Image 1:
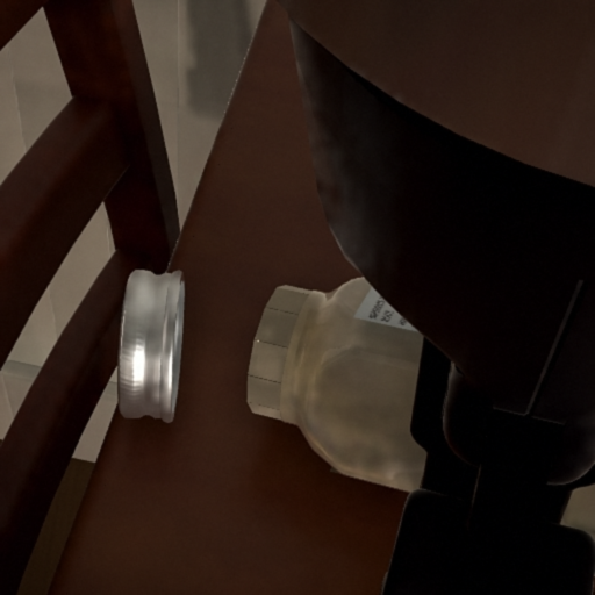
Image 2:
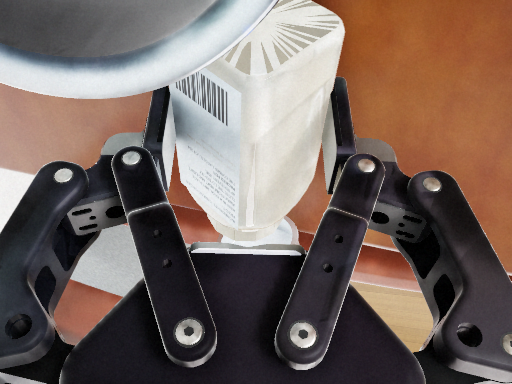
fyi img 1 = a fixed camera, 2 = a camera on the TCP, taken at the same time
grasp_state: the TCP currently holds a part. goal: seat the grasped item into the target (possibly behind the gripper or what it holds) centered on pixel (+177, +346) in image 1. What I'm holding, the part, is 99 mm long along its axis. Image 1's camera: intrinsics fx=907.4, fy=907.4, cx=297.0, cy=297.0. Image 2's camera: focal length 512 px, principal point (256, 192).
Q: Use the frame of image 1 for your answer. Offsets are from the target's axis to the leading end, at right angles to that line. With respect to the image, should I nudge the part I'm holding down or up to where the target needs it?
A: down
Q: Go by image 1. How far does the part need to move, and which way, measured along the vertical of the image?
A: 1.1 mm toward the bottom
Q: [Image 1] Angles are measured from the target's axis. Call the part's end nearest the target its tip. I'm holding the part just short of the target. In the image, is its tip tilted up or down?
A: Up
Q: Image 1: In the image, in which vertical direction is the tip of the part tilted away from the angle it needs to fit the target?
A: Up
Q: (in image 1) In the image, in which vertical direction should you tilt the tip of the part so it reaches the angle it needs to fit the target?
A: Down
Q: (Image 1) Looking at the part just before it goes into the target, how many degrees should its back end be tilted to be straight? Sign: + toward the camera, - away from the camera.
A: -16.2°
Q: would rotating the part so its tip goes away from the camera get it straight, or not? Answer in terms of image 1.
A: no
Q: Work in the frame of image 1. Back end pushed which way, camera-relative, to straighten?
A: Away from the camera.
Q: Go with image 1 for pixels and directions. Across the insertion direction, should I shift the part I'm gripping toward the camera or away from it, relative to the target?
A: I should shift it away from the camera.
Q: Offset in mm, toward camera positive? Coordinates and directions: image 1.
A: 4.0 mm
